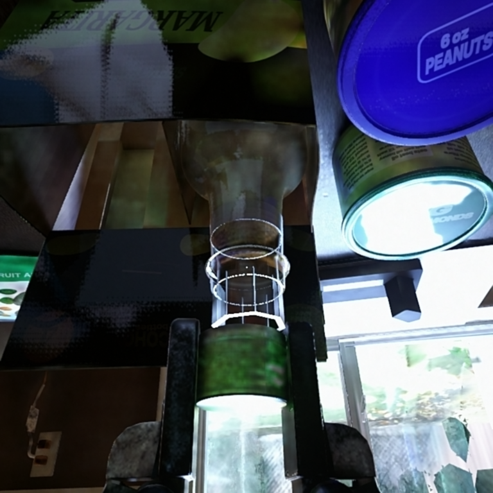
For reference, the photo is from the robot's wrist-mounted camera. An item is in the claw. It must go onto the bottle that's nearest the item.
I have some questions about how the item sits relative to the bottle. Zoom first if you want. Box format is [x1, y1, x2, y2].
[150, 270, 300, 420]
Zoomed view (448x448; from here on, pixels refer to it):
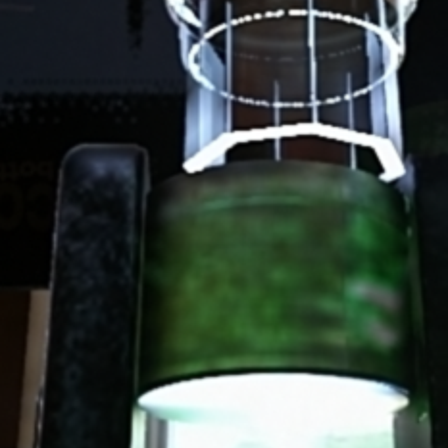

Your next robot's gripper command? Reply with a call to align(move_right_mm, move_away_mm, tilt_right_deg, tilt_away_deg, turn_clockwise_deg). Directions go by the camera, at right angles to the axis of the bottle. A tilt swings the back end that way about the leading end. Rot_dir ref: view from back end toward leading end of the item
align(2.2, -4.7, 1, 0, 0)

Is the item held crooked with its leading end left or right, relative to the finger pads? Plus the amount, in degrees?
0°

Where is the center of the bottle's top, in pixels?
[295, 169]

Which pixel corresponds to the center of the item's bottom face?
[273, 208]

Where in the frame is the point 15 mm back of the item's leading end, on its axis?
[274, 371]

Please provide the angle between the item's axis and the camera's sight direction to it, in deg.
71°

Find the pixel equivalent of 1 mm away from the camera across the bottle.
4.0

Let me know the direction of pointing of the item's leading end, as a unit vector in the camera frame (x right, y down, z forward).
[-0.01, -0.84, 0.54]

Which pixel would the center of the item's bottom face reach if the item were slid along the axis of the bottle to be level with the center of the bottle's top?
[273, 187]

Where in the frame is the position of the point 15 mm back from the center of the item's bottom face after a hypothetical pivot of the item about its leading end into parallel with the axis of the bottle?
[275, 371]

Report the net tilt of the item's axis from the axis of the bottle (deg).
1°
